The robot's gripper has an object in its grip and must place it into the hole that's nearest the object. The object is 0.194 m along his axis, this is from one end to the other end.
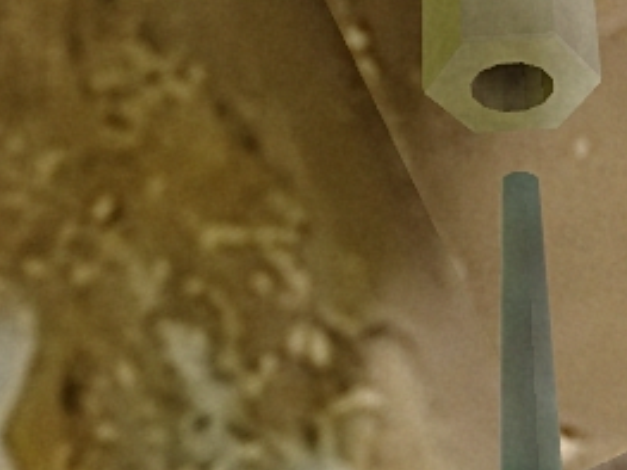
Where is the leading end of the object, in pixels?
(519, 182)
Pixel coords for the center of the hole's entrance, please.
(512, 87)
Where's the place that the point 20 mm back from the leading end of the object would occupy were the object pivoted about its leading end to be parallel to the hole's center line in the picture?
(529, 388)
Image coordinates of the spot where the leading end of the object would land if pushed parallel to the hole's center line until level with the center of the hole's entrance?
(514, 75)
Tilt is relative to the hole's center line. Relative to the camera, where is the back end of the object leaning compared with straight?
Toward the camera
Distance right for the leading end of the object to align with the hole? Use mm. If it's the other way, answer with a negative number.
-0.3
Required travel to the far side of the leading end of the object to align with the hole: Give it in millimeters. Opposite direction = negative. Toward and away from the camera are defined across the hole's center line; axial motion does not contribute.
+2.0
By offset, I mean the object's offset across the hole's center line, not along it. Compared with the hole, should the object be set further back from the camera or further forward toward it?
Further back
